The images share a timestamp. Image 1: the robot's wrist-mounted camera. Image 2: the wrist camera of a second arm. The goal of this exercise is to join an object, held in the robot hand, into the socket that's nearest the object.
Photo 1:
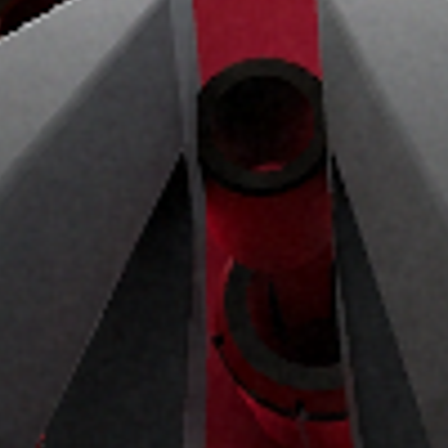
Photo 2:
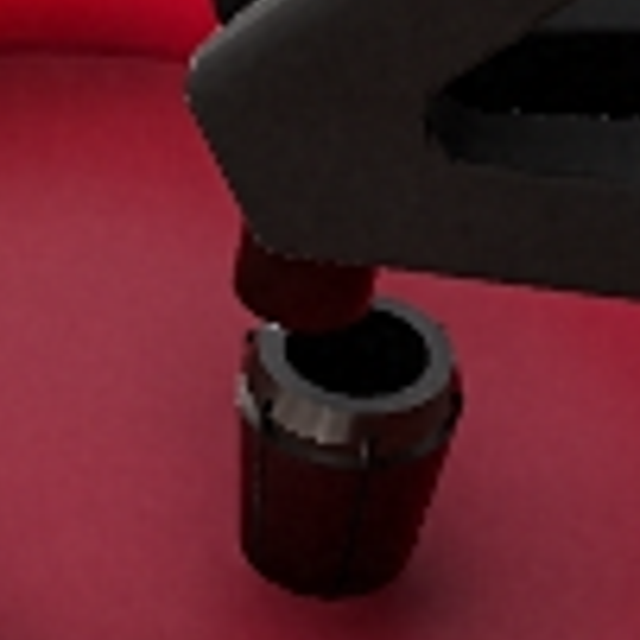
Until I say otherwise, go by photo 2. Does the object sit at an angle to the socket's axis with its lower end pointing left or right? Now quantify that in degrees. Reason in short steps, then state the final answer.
Lower end at [300, 292]
10 mm back along its center line: [327, 171]
If it were straight, that would be at [319, 170]
The difference has a component of 8.4 px right
At about 15.29 px/mm, that's 8.4 / 15.29 = 0.5 mm
Its top leans asin(0.5 / 10) = 3° that way, so its lower end points left
Final answer: 3 deg left

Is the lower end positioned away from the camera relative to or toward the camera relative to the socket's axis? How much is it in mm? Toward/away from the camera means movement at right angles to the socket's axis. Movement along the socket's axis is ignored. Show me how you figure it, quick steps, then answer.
Photo 2: lower end at [300, 292], socket at [356, 350]
Photo 1: lower end at [274, 207], socket at [318, 296]
Let g be the gap along the axis, d the offset away from photo 2's camera, and s the offset to the right in photo 2
s ≈ -4.4 mm
In photo 2 it looks 3.4 mm out along the axis: 0.79 g + 0.62 d + 0.01 s = 3.4
In photo 1 it looks -2.4 mm across the axis (right is positive): 1.0 d - 0.01 s = -2.4
Solving: g = 6.3 mm, d = -2.4 mm
Final answer: 2.4 mm toward
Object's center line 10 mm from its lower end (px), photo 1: [266, 153]
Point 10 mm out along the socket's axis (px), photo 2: [376, 234]
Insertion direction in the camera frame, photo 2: [0.00, 0.67, 0.75]
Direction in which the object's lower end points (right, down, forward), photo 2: [-0.06, 0.66, 0.75]
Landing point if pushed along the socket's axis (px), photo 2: [289, 364]
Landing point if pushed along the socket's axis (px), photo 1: [279, 242]

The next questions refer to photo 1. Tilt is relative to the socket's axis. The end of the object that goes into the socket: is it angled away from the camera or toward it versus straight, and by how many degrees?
Away from the camera, 3°

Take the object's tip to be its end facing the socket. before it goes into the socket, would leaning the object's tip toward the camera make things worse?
no
